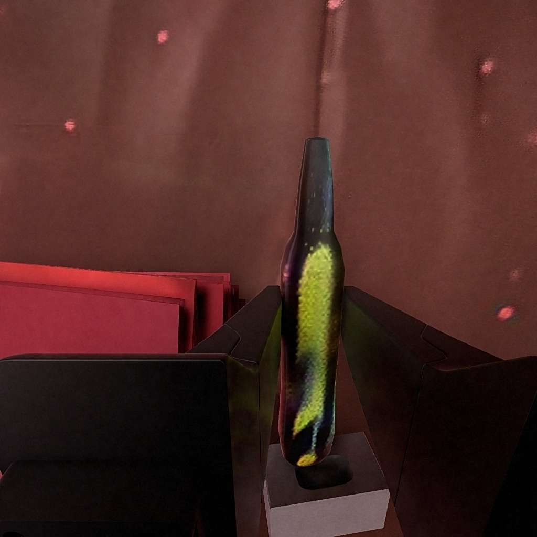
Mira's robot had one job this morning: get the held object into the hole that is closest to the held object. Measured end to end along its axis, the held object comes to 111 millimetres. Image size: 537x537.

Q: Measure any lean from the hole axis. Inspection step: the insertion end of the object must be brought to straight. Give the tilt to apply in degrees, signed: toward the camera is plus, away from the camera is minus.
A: -3.8°
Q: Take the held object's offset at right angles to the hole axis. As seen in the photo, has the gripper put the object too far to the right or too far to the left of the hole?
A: It has put it too far to the left.
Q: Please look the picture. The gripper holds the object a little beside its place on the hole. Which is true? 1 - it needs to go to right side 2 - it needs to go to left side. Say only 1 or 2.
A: 1
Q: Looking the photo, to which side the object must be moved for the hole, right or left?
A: Right
